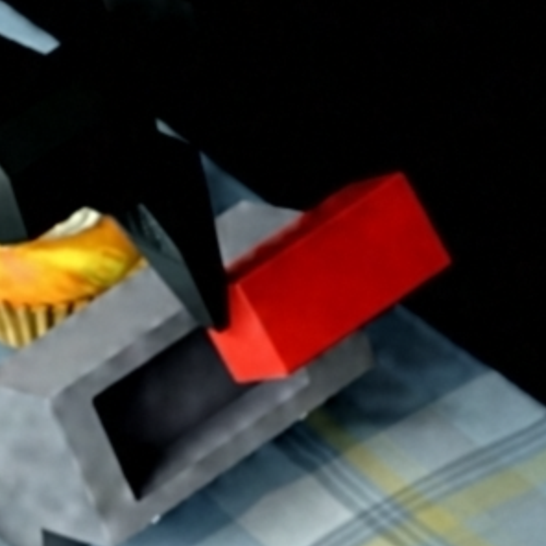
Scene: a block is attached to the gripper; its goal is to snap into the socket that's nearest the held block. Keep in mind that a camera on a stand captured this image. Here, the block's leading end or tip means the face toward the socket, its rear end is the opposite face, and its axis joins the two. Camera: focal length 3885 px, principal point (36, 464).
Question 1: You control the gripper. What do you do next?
Swing the block's rear end 9° toward the bottom of the picture and 10° away from the viewer, pivoting on its leading end. Shift the block 34.2 mm toward the bottom of the picture and 4.9 mm toward the viewer. Then guide it straight in.
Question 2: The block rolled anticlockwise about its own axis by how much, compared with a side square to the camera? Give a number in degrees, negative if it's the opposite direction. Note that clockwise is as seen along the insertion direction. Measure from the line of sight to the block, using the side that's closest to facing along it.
22
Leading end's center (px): (294, 281)
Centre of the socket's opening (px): (202, 390)
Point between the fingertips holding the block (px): (302, 270)
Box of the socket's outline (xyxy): [90, 278, 310, 503]
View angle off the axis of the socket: 35°
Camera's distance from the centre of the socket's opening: 106.4 cm
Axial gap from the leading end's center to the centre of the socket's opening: 23.8 mm
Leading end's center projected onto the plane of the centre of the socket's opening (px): (243, 271)
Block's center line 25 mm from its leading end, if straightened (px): (349, 292)
